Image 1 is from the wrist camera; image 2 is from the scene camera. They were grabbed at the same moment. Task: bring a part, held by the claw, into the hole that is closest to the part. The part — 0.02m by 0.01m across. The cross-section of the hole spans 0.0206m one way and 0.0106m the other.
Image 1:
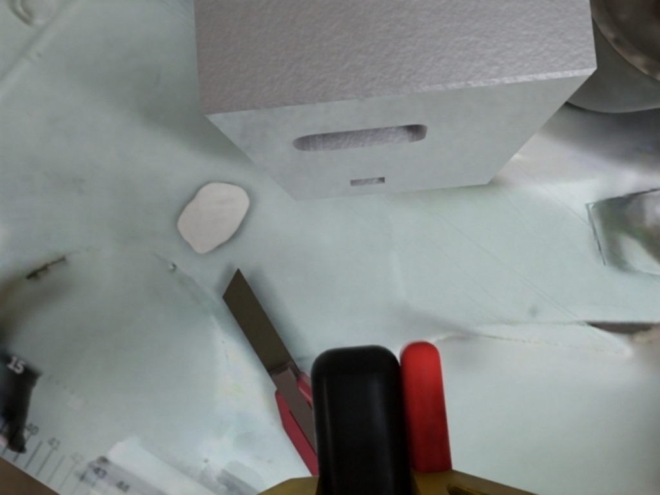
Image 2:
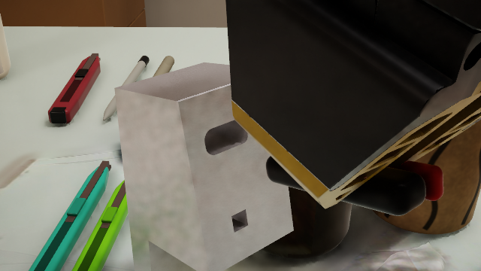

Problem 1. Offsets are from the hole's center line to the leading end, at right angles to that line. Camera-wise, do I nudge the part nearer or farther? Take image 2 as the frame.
nearer
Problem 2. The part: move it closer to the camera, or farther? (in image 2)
Closer
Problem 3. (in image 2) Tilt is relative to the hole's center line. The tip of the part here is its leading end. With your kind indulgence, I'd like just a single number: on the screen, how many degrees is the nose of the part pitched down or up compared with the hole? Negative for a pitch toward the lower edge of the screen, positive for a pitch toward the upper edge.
-3°
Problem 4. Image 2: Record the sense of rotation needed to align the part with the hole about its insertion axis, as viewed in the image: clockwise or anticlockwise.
anticlockwise
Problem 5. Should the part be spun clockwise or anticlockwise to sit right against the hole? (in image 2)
anticlockwise
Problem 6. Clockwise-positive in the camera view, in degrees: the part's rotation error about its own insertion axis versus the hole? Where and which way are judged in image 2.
2°
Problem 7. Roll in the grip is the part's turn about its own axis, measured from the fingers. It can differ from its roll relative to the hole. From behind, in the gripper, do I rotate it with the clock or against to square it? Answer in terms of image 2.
with
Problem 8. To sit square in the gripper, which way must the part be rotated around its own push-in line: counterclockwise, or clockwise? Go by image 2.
It must be rotated clockwise, by 2 degrees.
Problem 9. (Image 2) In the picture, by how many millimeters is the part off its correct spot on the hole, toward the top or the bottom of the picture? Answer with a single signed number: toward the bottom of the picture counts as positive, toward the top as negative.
+2.9 mm
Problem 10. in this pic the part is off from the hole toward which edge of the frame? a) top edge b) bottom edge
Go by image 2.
b
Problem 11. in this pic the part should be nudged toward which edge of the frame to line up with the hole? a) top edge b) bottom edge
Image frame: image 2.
a
